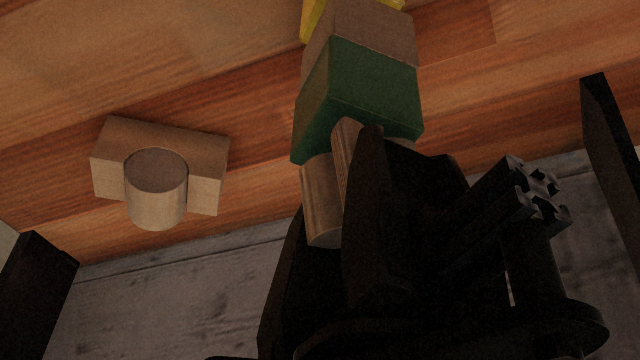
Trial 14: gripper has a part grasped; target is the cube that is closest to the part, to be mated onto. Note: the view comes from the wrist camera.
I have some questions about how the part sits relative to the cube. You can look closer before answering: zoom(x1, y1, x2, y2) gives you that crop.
zoom(210, 0, 440, 230)
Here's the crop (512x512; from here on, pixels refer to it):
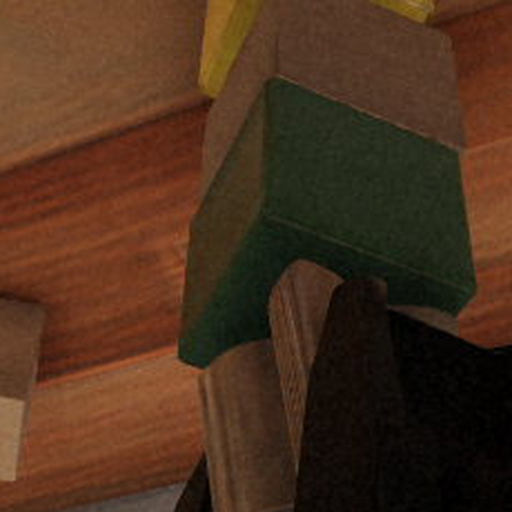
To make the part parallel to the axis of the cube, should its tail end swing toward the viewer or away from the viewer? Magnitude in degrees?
Toward, 4 degrees
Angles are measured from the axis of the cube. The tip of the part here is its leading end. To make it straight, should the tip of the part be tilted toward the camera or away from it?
The tip should be tilted 4° away from the camera.
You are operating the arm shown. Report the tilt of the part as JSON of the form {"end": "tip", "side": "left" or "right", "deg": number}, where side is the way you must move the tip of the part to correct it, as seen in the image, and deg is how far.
{"end": "tip", "side": "right", "deg": 9}
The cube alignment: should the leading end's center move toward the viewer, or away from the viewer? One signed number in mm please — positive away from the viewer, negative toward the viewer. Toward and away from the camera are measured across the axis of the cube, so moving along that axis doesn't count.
+0.4
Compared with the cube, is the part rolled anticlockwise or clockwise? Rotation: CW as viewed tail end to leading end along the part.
Clockwise
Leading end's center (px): (323, 347)
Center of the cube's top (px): (322, 329)
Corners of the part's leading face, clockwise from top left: (295, 253), (461, 311), (346, 425), (189, 382)
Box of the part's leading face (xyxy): [189, 253, 461, 425]
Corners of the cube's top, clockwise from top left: (263, 208), (484, 290), (370, 429), (172, 365)
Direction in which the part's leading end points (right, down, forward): [-0.12, -0.79, 0.61]
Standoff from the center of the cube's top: 3.6 mm
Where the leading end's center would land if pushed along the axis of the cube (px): (323, 326)
